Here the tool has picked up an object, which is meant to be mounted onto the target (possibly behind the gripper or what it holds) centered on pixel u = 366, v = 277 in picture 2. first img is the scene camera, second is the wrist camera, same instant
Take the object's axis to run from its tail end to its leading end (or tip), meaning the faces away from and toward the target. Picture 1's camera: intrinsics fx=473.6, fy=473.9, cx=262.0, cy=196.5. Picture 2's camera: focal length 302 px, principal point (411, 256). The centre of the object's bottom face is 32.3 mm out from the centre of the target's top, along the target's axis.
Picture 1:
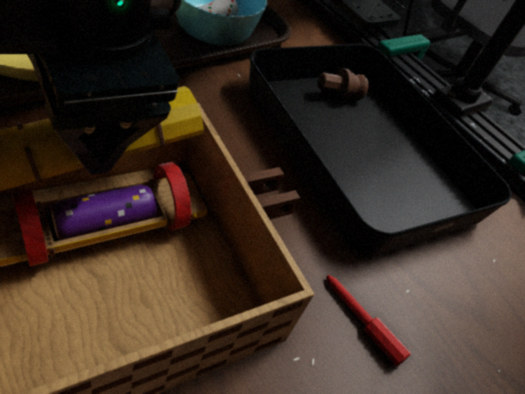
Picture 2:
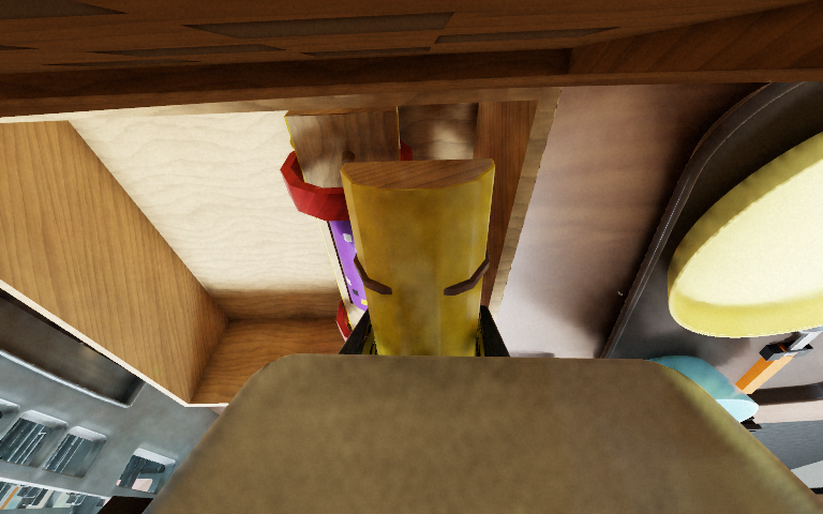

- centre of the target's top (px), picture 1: (105, 199)
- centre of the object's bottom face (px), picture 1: (94, 140)
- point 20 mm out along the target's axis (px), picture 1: (104, 180)
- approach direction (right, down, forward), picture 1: [-0.23, 0.65, 0.72]
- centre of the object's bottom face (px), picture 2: (424, 332)
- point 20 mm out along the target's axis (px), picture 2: (362, 309)
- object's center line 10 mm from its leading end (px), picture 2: (423, 351)
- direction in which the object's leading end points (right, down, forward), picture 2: [0.08, -0.60, 0.80]
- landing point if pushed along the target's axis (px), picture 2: (422, 276)
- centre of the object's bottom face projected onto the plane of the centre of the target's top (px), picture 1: (95, 171)

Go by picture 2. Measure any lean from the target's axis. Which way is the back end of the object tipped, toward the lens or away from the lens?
Toward the lens

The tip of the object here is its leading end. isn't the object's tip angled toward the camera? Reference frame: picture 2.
no

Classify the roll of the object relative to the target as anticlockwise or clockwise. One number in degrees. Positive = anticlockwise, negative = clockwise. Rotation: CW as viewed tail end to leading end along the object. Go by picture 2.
1

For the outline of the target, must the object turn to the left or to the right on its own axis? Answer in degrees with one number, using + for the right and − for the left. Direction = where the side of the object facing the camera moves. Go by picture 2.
1

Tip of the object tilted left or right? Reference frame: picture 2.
Right

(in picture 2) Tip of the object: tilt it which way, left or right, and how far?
6° to the left

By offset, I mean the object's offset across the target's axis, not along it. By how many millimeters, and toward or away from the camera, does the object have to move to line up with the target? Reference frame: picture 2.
2.2 mm away from the camera.

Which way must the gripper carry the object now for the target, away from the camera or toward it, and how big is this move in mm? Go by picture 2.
Away from the camera, 2.2 mm.

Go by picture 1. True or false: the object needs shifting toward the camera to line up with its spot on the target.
True

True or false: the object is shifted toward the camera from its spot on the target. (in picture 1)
False

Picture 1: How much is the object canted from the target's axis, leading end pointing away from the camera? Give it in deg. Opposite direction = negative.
7
